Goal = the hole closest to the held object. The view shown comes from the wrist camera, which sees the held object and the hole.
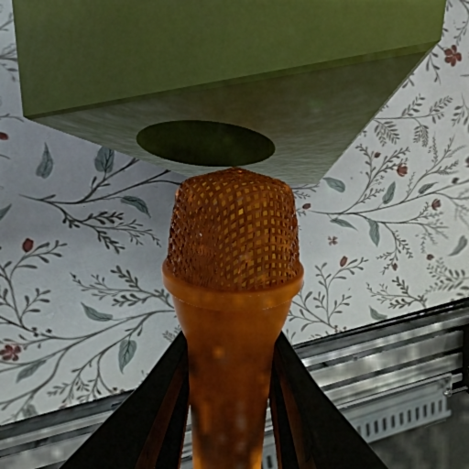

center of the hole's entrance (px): [209, 151]
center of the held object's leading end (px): [235, 166]
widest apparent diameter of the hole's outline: 139 px
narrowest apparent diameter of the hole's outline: 45 px
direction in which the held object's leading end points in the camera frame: [0.03, -0.97, -0.22]
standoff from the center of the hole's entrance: 7.9 mm
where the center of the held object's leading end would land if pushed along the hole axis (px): [236, 141]
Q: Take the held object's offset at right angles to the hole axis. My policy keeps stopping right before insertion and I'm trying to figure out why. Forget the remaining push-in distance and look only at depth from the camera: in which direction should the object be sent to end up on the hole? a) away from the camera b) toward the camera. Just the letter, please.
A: a
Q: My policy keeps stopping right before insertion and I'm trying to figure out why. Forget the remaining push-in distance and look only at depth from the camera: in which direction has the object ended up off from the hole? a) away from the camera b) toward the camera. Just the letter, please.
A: b
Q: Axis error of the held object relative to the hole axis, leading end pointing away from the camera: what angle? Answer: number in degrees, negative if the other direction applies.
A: -6
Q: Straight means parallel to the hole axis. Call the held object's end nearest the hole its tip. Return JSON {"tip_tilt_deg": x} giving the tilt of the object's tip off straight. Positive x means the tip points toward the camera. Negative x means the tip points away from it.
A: {"tip_tilt_deg": 6}
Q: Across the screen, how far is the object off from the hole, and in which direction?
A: 9.7 mm to the right
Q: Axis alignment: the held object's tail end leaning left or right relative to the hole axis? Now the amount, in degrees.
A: 0 degrees
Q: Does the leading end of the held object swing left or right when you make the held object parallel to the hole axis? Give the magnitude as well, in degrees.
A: 0 degrees
